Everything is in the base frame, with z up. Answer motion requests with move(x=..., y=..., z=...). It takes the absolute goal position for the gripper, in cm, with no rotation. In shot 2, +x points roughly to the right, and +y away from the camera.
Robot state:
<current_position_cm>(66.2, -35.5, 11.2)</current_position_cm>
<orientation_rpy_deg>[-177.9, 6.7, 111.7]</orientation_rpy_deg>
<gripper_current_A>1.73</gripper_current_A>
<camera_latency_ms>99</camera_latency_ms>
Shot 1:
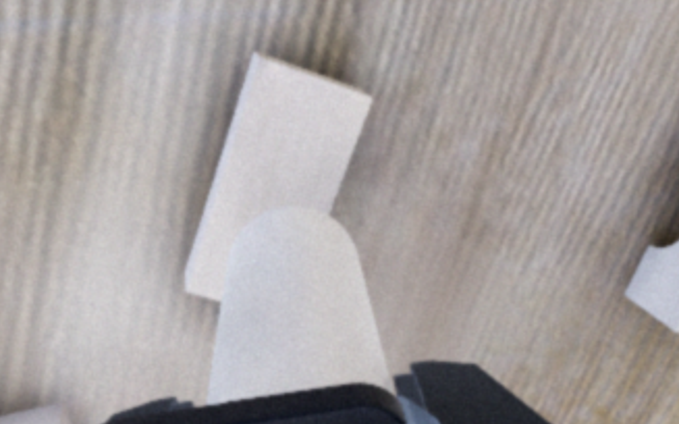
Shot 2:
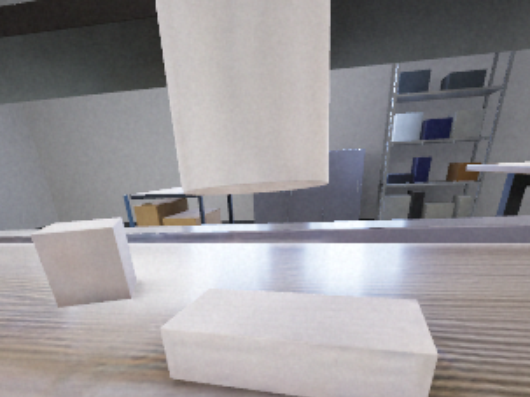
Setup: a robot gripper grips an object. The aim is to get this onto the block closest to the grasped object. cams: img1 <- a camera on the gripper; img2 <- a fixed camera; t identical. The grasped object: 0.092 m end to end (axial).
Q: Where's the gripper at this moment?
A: (66.2, -35.5, 11.2)
